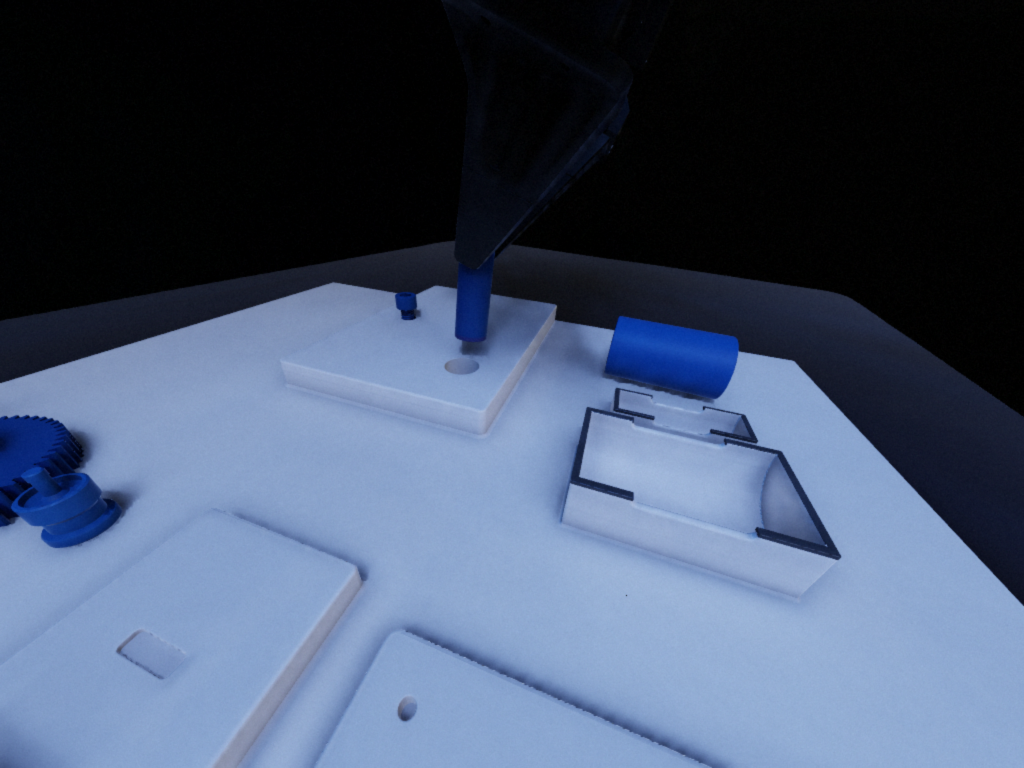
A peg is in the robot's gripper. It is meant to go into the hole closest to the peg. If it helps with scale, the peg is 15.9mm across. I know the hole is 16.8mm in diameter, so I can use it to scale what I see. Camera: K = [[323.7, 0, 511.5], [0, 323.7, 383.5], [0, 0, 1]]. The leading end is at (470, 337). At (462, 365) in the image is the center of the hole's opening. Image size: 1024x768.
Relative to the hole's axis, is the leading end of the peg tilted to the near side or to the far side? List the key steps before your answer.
If it were straight, the peg would be seen about 66° from end-on
It's seen about 73° from end-on
Its tail end leans 73 - 66 = 7° to the far side, so its leading end points to the near side
=> Near side

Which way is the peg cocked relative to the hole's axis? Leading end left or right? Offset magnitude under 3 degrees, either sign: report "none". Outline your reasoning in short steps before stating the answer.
Leading end at (470, 337)
30 mm back along its center line: (475, 275)
If it were straight, that would be at (470, 276)
The difference has a component of 5.3 px right
At about 2.2 px/mm, that's 5.3 / 2.2 = 2.4 mm
Its tail end leans asin(2.4 / 30) = 5° that way, so its leading end points left
=> Left

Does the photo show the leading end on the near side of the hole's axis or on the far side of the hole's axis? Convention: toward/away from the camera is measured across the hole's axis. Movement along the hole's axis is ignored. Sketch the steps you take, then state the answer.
Leading end at (470, 337), hole at (462, 365)
Gap along the axis ≈ 10.7 mm
Pushed straight in, it lands at (470, 356)
Its miss has a component of 9.2 px to the far side
Scale that way ≈ 0.93 px/mm
Offset = 9.2 / 0.93 = 9.9 mm
=> Far side

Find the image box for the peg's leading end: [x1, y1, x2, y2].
[454, 332, 486, 342]

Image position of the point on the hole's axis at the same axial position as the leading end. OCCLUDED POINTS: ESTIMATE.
(461, 346)
